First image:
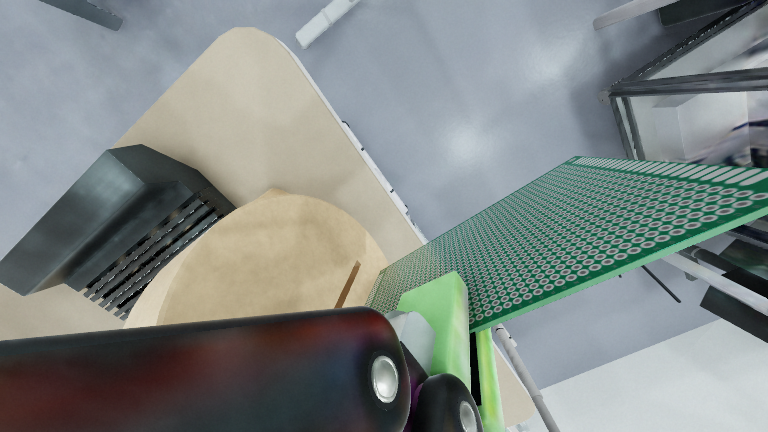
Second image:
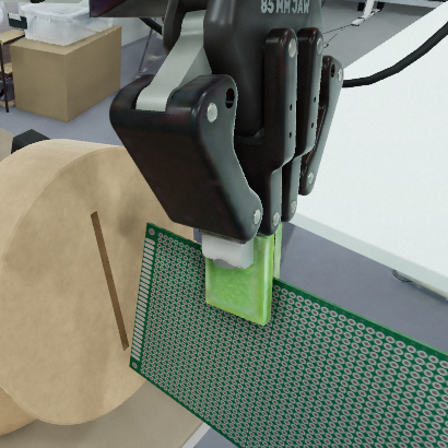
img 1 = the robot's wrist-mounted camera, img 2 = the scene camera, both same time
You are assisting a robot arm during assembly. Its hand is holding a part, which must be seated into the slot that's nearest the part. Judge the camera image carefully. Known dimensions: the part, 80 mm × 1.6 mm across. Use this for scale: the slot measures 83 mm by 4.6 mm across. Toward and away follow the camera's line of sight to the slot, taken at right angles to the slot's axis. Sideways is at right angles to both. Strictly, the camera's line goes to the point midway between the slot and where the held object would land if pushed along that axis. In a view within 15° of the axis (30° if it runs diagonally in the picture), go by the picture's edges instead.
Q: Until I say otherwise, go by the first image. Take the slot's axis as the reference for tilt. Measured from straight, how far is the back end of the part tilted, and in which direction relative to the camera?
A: 5°, away from the camera

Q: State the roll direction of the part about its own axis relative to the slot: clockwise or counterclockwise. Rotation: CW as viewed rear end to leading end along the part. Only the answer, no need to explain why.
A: clockwise

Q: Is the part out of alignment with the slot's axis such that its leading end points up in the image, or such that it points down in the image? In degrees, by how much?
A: 11° down

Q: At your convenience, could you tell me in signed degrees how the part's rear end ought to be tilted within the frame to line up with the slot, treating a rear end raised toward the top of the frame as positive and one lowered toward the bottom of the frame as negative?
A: -11°

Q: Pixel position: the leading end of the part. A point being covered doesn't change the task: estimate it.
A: (362, 312)

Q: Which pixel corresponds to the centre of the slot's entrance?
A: (333, 316)

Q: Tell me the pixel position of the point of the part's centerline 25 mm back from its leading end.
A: (404, 290)

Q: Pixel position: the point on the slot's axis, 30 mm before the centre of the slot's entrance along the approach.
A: (378, 304)

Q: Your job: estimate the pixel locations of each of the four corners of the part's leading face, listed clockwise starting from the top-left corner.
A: (380, 270), (381, 272), (327, 393), (324, 390)

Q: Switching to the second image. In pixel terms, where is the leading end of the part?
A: (138, 297)

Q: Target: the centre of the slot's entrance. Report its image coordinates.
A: (110, 283)

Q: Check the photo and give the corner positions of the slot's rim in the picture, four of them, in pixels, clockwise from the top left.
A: (90, 214), (96, 210), (129, 346), (123, 351)

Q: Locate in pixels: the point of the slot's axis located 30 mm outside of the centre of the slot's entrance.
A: (157, 306)

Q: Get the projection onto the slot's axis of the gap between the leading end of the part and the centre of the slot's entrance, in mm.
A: 19.7

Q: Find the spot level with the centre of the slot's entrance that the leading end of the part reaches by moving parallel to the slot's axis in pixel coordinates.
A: (108, 283)

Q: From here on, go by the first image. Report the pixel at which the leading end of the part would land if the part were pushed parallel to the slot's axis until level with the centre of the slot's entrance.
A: (334, 319)
